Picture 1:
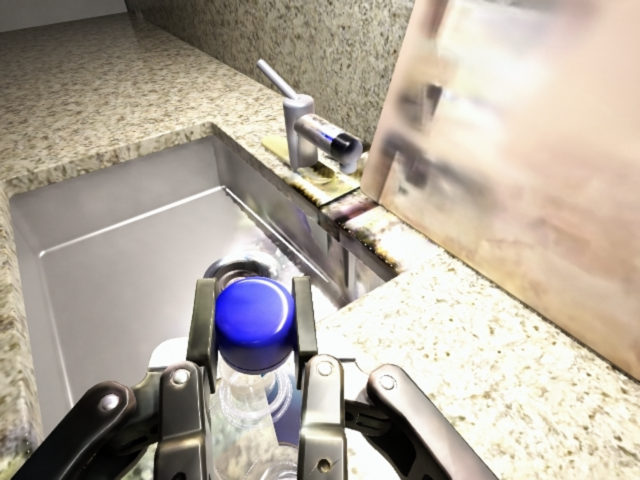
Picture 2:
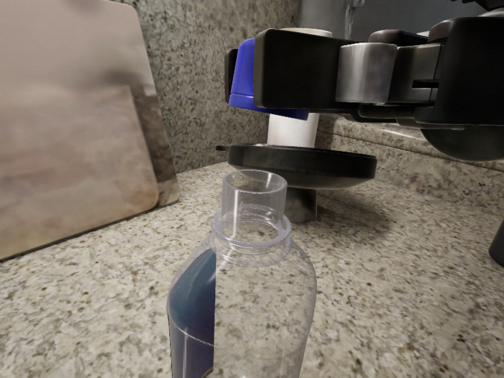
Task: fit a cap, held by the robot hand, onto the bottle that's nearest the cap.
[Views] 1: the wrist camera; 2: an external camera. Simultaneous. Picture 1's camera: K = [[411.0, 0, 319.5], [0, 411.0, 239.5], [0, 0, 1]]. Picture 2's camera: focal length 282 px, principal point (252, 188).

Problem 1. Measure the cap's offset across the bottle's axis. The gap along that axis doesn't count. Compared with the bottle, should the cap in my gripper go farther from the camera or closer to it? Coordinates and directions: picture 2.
It should go closer to the camera.

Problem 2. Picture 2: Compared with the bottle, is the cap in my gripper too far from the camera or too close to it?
It's too far from the camera.

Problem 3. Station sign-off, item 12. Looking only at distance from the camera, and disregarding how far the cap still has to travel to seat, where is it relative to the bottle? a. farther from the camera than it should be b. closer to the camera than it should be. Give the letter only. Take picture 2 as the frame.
a

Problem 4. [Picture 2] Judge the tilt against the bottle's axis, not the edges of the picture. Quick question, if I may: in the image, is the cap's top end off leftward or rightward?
It is off 6° rightward.

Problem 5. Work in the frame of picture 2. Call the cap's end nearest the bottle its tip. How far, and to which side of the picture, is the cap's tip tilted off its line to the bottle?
6° to the left

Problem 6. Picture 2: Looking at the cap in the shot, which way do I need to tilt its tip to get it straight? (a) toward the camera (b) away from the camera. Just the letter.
b

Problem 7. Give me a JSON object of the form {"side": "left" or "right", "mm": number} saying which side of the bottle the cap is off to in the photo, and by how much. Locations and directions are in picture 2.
{"side": "right", "mm": 2.6}

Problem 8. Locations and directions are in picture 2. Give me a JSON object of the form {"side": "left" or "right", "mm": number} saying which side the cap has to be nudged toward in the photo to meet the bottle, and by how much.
{"side": "left", "mm": 2.6}
